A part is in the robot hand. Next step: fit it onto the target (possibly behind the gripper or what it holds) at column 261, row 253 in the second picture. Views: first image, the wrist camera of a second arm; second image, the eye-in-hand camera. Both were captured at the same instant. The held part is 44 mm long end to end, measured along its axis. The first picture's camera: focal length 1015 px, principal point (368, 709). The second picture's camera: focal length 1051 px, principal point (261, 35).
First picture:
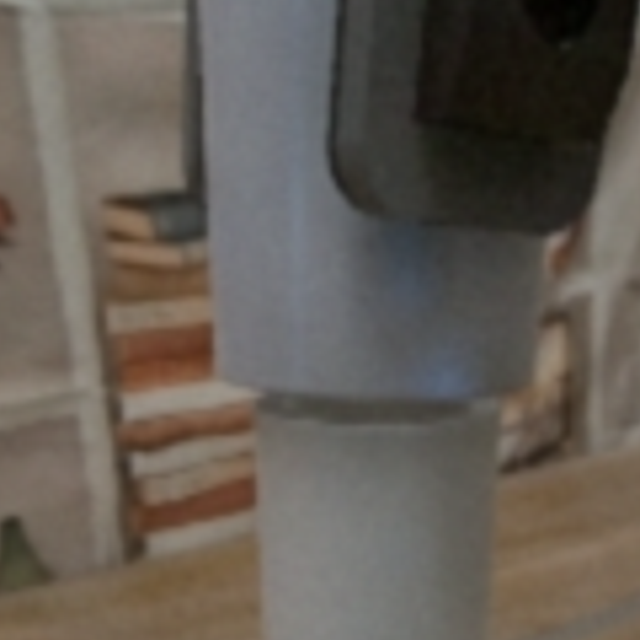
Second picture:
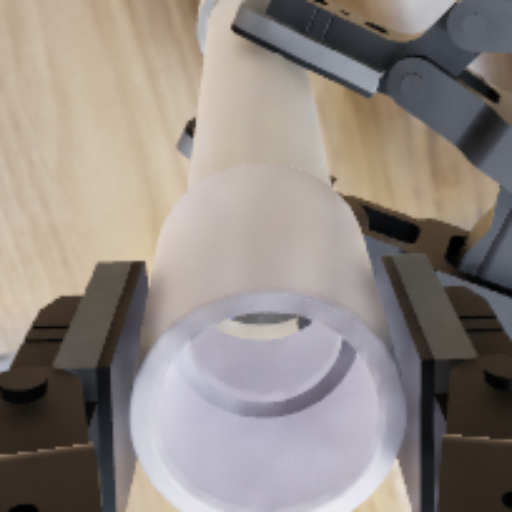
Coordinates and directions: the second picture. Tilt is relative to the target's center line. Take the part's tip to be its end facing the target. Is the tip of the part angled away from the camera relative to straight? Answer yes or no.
yes

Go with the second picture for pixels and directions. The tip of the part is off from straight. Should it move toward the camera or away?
toward
